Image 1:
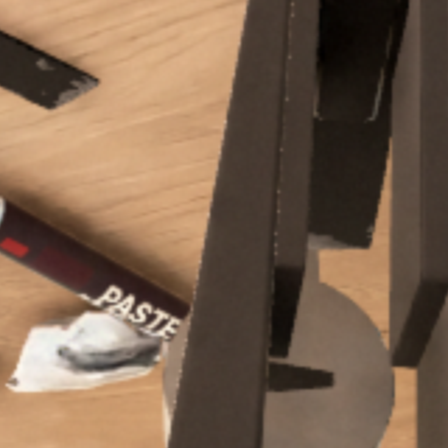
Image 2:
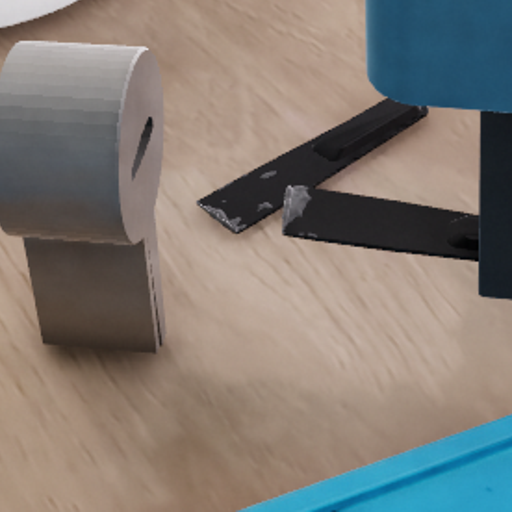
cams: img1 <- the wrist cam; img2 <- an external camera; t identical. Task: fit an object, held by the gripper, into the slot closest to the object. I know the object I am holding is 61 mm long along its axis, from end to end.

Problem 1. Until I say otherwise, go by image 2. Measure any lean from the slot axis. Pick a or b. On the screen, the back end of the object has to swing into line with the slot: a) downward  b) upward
b

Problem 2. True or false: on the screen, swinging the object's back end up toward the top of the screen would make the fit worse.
False

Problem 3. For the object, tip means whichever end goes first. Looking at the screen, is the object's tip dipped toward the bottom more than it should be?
No

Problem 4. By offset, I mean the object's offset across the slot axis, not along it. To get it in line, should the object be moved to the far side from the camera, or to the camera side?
To the camera side, 3 mm.

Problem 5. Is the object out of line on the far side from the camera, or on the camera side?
On the far side from the camera, 3 mm.

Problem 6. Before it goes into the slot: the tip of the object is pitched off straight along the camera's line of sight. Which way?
Toward the lens

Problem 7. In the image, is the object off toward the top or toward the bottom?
Bottom

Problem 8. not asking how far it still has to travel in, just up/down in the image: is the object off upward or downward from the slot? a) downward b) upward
a
